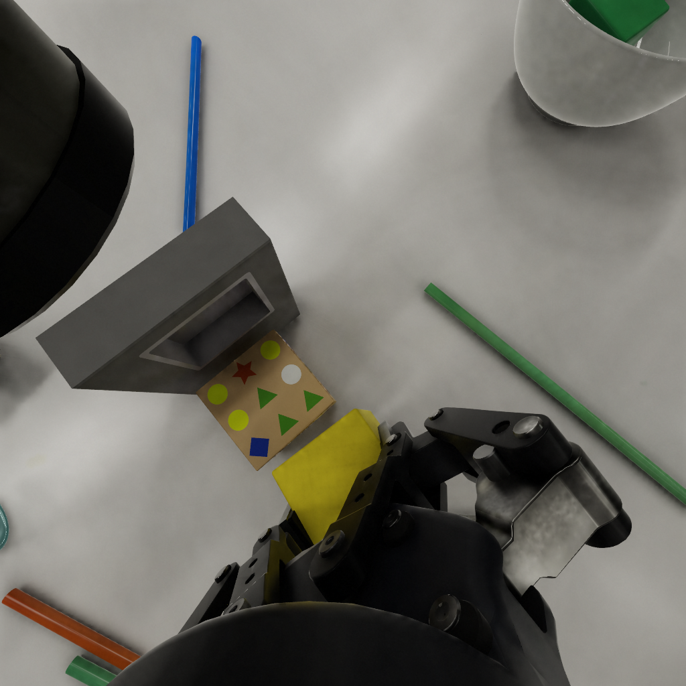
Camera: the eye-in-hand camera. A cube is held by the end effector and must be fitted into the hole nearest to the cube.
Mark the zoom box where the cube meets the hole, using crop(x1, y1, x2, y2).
crop(30, 250, 440, 660)
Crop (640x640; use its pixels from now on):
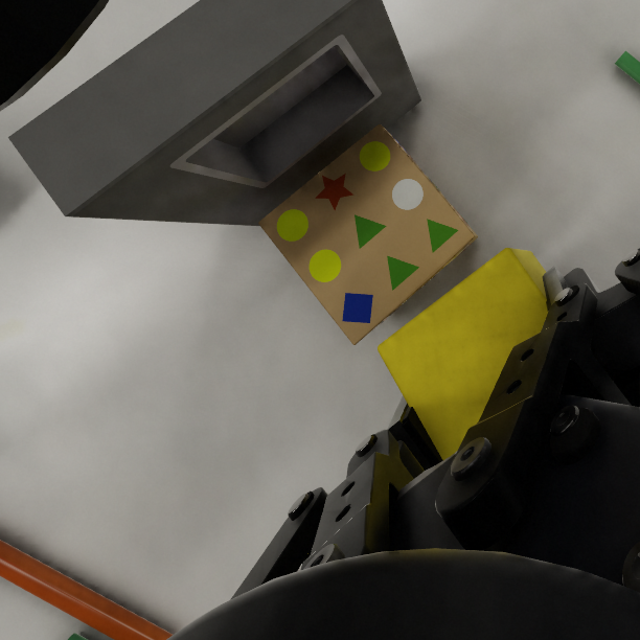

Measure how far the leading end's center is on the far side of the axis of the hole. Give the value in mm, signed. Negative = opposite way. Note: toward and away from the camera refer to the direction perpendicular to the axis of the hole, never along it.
17.4

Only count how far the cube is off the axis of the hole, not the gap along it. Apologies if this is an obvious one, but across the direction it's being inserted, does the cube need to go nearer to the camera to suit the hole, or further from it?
nearer

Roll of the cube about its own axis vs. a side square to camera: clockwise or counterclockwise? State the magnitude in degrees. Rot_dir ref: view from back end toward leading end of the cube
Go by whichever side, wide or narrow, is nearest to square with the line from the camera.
14° counterclockwise

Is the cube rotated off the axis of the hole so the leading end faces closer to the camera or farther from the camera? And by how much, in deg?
10° farther

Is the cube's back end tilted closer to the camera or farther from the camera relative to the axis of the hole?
closer

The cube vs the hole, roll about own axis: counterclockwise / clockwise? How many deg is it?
9° counterclockwise

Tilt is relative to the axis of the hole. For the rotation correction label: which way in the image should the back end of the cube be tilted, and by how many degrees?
Right, 7°

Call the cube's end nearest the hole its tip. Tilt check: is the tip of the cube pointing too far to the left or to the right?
right
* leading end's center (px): [463, 291]
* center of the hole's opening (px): [297, 122]
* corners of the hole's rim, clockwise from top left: [183, 161], [337, 43], [375, 96], [266, 182]
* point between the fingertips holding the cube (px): [503, 340]
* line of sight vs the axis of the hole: 67°
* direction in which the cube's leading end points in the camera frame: [-0.57, -0.76, 0.31]
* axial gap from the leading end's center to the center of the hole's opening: 76.0 mm
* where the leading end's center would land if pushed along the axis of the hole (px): [325, 126]
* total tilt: 12°
